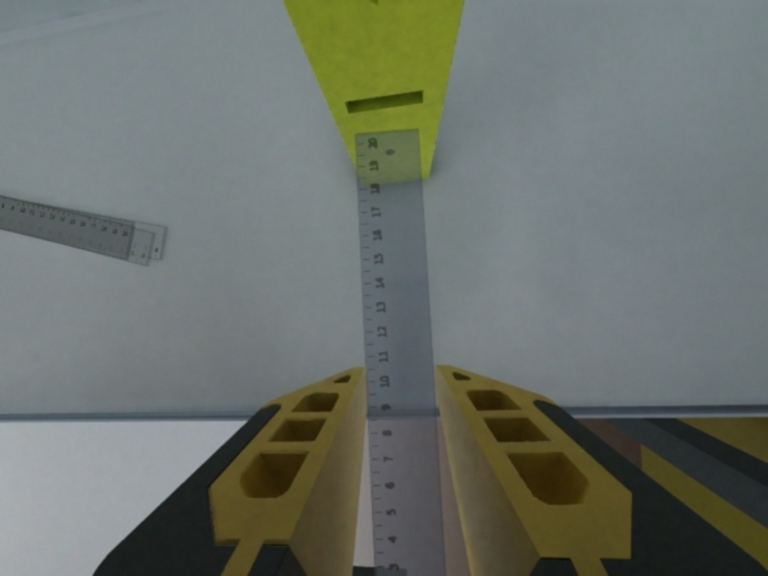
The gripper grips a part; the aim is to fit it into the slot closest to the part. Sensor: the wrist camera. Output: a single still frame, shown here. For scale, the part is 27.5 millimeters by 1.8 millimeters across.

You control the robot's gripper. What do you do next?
Swing the part's tail end 3° away from the camera, pivoting on its leading end. Roll it 3° counterclockwise, as seen from its tail end. Shift the part 4.6 mm toward the camera. Then guide it straight in.
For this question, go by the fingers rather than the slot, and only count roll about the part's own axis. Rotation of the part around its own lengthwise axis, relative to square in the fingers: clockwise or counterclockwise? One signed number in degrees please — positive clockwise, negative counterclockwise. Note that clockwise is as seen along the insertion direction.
1
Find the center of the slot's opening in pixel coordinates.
(384, 102)
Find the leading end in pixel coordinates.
(386, 132)
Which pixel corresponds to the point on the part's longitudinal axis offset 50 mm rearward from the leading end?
(392, 246)
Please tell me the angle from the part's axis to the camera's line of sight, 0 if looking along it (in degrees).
52°
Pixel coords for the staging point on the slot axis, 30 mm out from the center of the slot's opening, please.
(388, 175)
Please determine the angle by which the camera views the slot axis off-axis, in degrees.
50°
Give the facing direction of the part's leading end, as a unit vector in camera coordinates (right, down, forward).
[-0.05, -1.00, 0.06]
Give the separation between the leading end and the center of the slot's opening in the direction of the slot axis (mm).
9.2 mm
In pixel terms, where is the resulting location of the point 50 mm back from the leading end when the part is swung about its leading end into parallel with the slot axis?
(393, 247)
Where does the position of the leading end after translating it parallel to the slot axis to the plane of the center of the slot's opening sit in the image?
(385, 111)
